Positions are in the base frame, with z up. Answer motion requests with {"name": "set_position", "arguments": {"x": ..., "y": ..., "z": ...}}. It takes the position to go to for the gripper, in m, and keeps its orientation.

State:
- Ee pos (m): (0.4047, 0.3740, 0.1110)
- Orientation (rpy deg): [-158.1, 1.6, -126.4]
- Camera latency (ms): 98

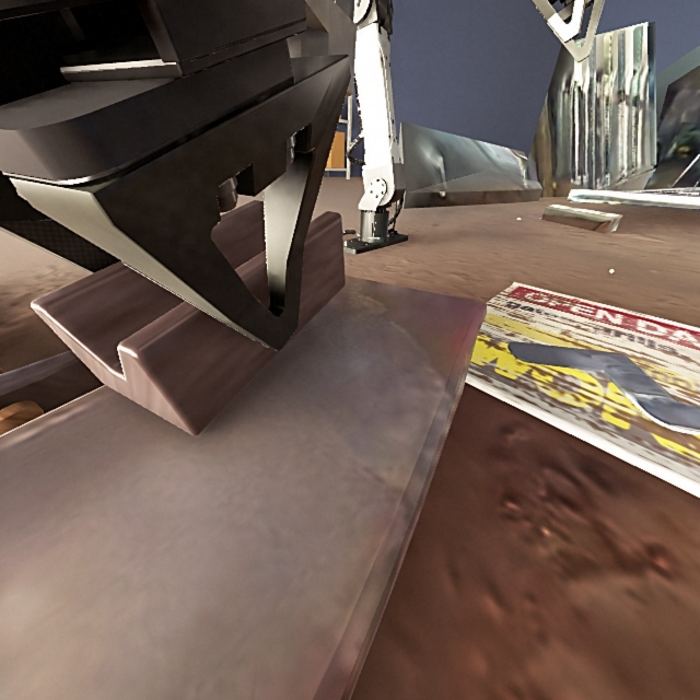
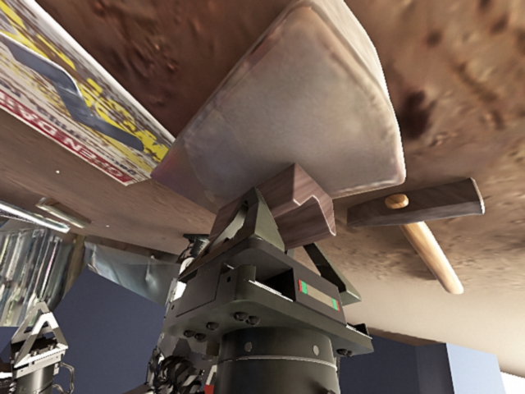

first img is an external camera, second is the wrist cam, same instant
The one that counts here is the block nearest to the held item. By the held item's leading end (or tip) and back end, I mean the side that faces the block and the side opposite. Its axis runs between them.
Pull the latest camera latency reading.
98 ms
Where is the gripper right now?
(0.4047, 0.3740, 0.1110)
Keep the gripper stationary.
{"name": "set_position", "arguments": {"x": 0.4047, "y": 0.3740, "z": 0.1110}}
